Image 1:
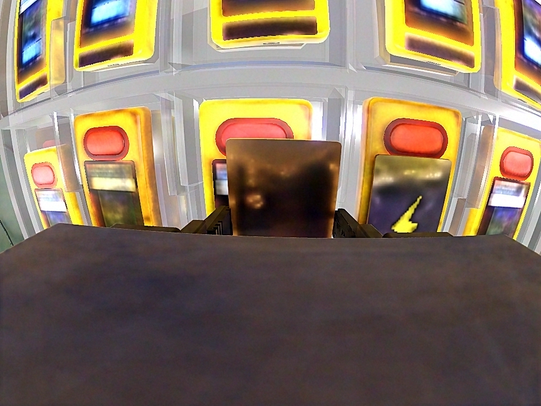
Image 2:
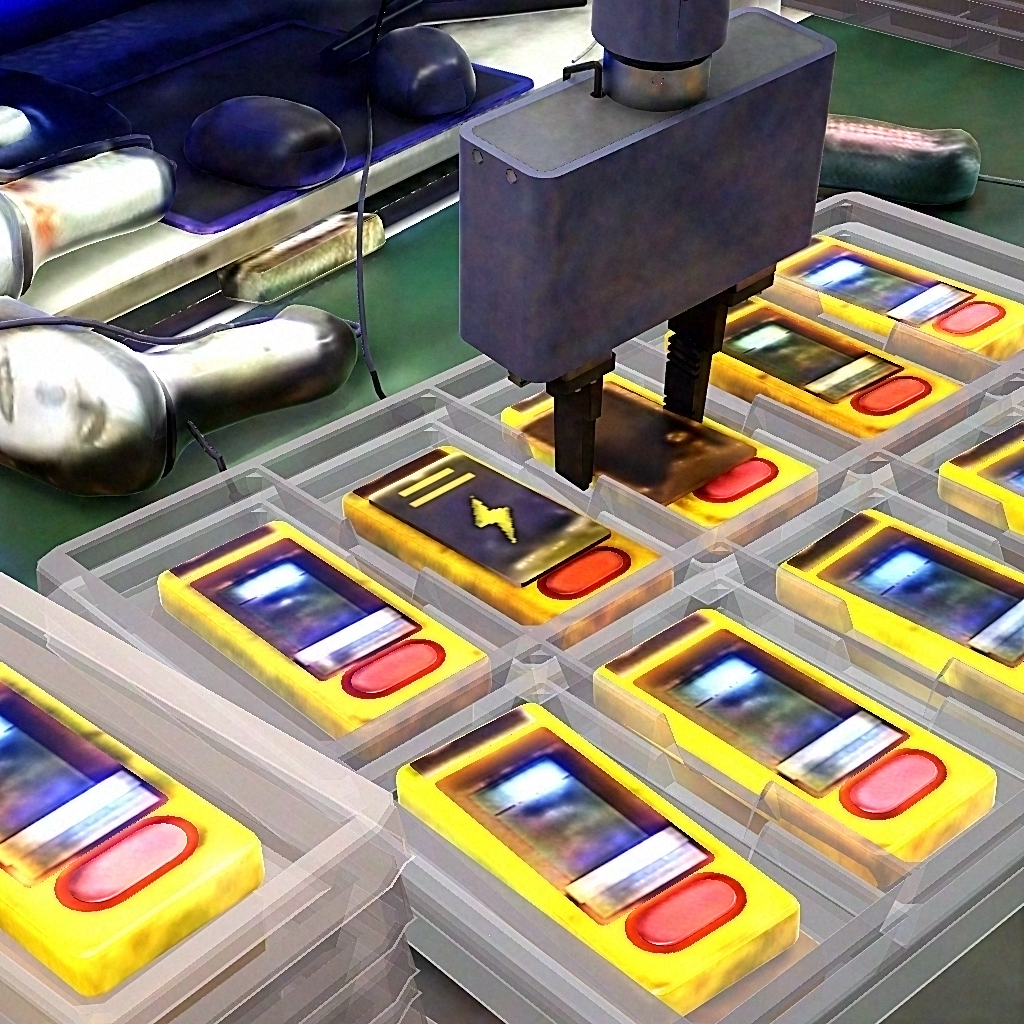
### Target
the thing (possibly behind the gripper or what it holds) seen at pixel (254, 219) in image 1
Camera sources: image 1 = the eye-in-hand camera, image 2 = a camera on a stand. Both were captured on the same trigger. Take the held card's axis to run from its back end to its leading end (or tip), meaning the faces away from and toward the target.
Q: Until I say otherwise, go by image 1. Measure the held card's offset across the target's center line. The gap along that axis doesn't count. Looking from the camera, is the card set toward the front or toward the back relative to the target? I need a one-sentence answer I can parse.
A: It is set toward the front.
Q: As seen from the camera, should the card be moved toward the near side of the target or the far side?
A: far
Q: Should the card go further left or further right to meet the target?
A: left
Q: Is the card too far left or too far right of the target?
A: right
